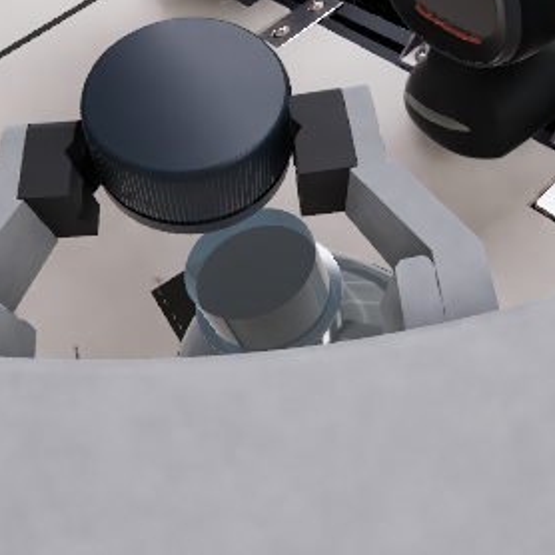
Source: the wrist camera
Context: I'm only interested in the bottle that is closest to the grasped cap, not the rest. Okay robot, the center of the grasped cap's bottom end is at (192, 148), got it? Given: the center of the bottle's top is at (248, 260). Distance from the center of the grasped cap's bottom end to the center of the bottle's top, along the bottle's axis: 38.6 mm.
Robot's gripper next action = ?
Tilt the grasped cap's back end 11 deg left and 15 deg away from the camera, pivoting on its leading end. Move the grasped cap 1.6 mm towards the camera. Then guide it straight on.
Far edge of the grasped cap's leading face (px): (163, 82)
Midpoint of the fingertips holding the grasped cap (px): (187, 119)
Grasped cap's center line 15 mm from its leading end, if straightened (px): (164, 93)
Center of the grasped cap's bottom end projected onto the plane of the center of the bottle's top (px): (249, 254)
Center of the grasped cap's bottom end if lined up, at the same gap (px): (191, 154)
